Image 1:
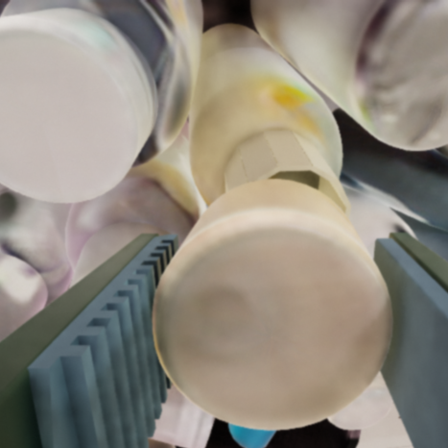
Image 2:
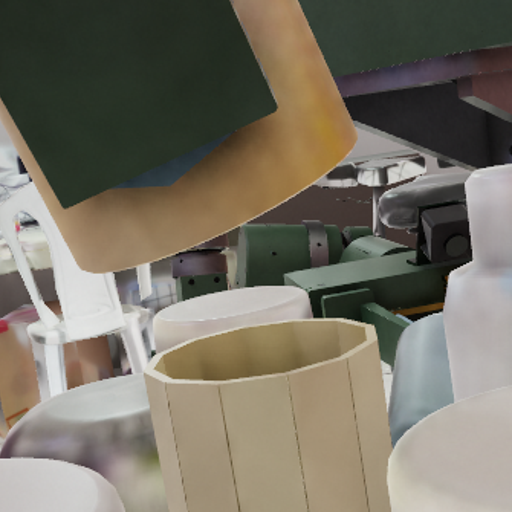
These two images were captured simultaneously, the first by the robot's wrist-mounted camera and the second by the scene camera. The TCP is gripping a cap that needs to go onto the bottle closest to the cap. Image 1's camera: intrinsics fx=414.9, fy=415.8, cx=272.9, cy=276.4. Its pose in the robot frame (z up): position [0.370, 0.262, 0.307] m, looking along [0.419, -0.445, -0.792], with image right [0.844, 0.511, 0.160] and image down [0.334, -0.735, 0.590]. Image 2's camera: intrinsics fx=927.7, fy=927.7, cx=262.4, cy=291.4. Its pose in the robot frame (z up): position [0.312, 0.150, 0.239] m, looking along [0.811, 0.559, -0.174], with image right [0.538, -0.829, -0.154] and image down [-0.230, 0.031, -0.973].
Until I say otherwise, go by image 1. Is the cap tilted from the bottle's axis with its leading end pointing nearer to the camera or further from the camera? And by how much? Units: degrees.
17° further
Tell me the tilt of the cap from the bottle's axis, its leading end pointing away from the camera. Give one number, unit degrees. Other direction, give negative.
17
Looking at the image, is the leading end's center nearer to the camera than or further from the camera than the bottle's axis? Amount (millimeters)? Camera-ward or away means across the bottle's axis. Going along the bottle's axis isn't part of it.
4.4 mm nearer
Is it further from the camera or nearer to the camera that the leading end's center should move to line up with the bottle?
Further
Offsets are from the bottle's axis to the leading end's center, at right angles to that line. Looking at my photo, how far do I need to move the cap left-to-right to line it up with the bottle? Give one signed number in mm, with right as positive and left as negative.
+7.7 mm
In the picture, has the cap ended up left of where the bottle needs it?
Yes
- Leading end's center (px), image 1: (274, 266)
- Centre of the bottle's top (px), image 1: (291, 223)
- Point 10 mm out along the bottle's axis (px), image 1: (299, 242)
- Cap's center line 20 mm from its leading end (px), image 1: (274, 303)
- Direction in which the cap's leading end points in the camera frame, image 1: [-0.01, -0.36, 0.93]
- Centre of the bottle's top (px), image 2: (261, 347)
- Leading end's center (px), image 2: (217, 199)
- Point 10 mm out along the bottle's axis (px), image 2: (250, 279)
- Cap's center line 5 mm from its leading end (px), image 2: (201, 164)
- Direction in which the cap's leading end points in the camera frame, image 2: [0.41, 0.86, 0.30]
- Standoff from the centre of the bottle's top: 22.4 mm
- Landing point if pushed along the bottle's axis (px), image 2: (245, 365)
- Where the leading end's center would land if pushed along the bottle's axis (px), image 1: (260, 219)
